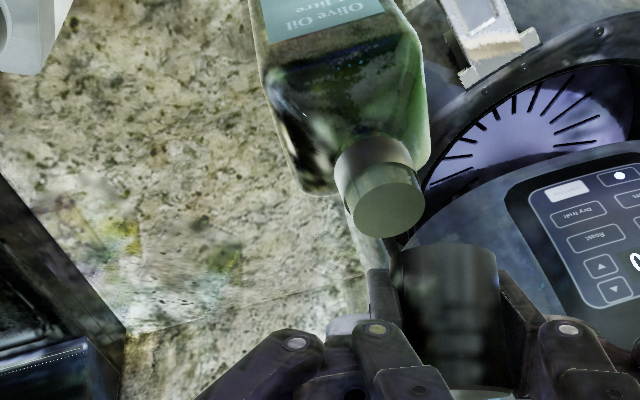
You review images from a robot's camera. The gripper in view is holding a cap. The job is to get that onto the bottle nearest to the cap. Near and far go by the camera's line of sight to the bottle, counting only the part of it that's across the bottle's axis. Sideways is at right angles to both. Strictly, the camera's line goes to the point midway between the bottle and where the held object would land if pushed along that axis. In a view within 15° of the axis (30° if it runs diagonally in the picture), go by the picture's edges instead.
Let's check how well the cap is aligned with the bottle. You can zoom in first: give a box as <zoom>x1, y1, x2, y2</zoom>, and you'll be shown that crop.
<zoom>250, 10, 640, 400</zoom>
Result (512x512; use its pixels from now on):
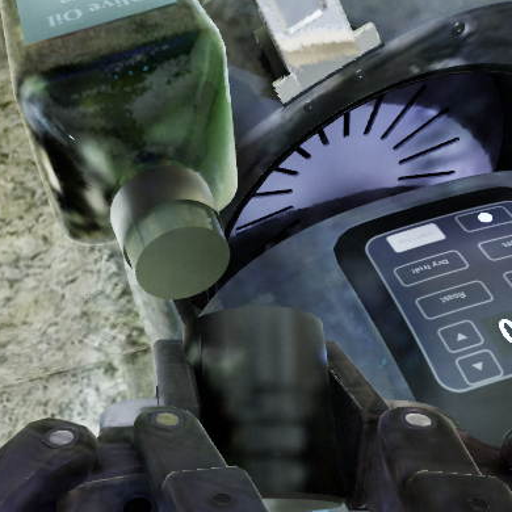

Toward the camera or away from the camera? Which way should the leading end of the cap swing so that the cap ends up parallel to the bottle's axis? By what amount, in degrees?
away, 19°

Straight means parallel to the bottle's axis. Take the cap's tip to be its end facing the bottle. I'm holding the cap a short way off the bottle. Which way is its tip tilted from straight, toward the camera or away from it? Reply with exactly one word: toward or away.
toward

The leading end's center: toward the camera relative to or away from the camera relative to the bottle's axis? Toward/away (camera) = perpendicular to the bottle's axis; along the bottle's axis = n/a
toward

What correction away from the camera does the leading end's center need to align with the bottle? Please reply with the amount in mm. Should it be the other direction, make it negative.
12

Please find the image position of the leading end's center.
(251, 330)

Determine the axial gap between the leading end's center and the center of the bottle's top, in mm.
40 mm

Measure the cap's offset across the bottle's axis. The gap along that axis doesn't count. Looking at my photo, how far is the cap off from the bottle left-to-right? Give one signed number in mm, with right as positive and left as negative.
+9 mm

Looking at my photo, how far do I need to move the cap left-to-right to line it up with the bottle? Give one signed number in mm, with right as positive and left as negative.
-9 mm

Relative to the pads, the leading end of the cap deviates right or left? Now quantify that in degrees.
0°

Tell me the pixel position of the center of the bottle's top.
(182, 264)

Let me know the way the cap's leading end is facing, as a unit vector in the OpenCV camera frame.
[0.02, -0.90, 0.43]

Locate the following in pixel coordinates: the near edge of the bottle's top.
(167, 231)

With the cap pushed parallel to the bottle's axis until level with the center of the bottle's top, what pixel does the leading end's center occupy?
(201, 221)

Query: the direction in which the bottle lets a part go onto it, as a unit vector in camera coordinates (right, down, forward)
[-0.16, -0.64, 0.75]
